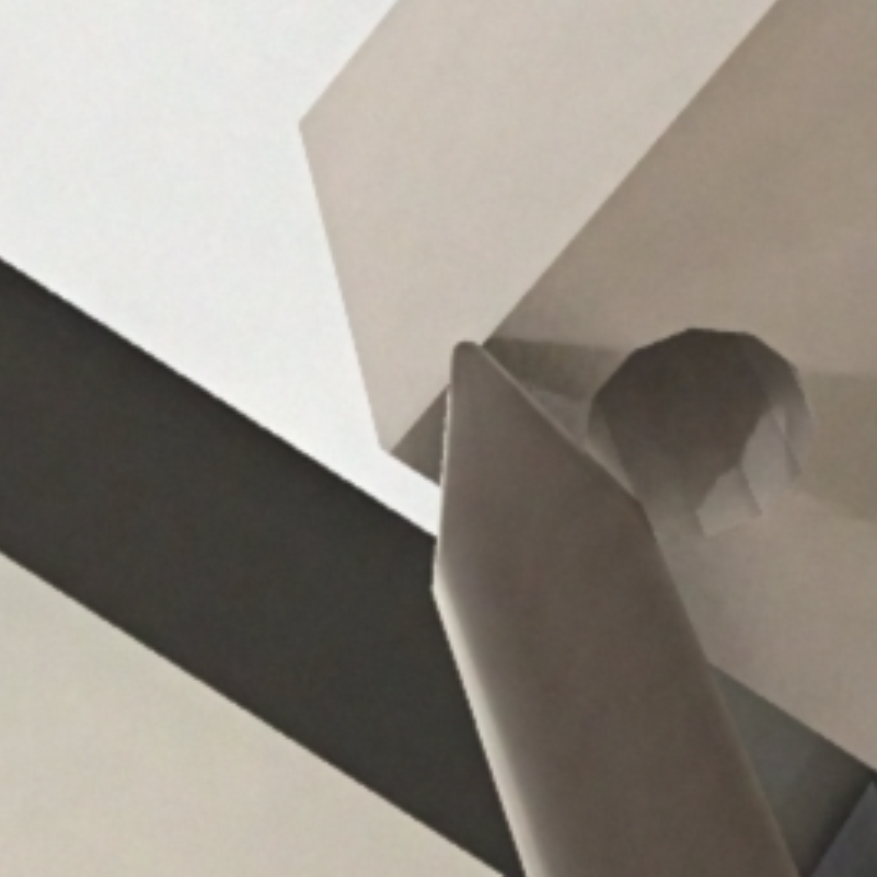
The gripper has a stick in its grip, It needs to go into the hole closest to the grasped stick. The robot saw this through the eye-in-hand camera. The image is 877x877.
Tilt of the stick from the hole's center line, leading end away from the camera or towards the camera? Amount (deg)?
Towards, 7°
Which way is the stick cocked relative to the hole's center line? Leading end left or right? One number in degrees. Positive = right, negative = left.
-1
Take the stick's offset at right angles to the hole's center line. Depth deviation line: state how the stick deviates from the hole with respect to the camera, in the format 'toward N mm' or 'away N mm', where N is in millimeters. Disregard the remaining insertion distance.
toward 7.8 mm
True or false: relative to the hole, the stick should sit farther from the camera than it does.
True
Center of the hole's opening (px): (699, 434)
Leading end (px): (464, 347)
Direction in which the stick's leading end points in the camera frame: [-0.31, -0.66, 0.68]
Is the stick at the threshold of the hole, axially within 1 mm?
Yes
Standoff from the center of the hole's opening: 0.5 mm
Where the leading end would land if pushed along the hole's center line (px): (462, 341)
